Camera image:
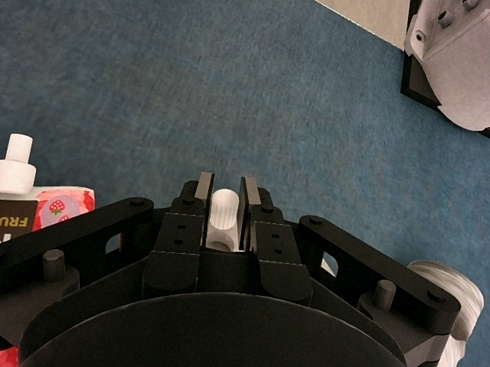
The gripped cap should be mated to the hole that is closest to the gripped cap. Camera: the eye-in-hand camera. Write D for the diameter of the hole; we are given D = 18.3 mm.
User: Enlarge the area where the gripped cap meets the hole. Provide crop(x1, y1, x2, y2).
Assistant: crop(180, 180, 280, 280)
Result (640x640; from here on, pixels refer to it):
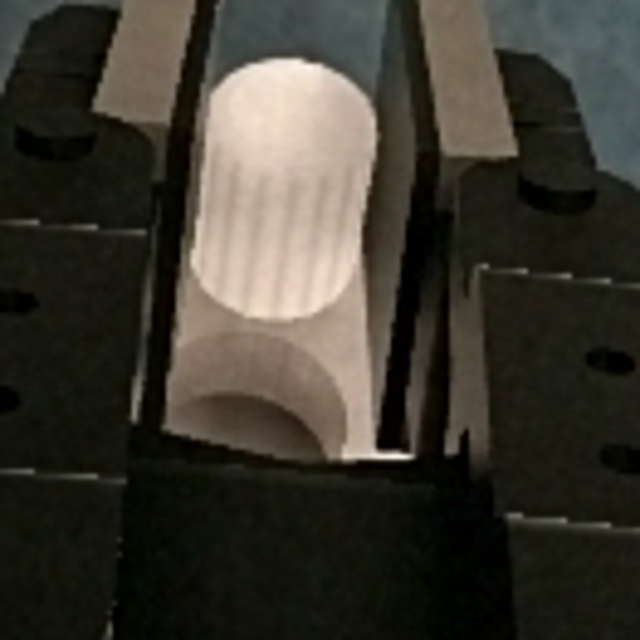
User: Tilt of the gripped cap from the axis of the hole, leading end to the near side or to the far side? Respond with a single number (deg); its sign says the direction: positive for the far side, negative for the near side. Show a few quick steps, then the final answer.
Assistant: Leading end at (270, 264)
10 mm back along its center line: (282, 183)
If it were straight, that would be at (283, 195)
The difference has a component of 11.8 px to the far side
At about 10.14 px/mm, that's 11.8 / 10.14 = 1.2 mm
Its back end leans asin(1.2 / 10) = 7° that way, so its leading end points to the near side
Answer: -7
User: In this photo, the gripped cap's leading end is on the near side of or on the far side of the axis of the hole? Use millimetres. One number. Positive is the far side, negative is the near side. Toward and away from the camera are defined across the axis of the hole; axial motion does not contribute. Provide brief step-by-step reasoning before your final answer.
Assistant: Leading end at (270, 264), hole at (244, 419)
Gap along the axis ≈ 19.0 mm
Pushed straight in, it lands at (248, 382)
Its miss has a component of 37.3 px to the far side
Scale that way ≈ 9.81 px/mm
Offset = 37.3 / 9.81 = 3.8 mm
Answer: +3.8
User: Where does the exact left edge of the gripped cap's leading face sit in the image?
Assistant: (189, 251)
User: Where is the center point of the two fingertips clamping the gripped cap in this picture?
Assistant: (294, 118)
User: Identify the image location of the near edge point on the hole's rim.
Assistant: (226, 513)
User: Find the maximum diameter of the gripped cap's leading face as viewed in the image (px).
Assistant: 164 px
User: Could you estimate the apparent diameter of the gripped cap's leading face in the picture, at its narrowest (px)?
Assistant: 124 px
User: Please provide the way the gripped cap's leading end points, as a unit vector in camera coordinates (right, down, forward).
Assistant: [-0.14, 0.72, 0.68]
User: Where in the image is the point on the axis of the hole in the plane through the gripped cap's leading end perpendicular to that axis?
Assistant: (266, 303)
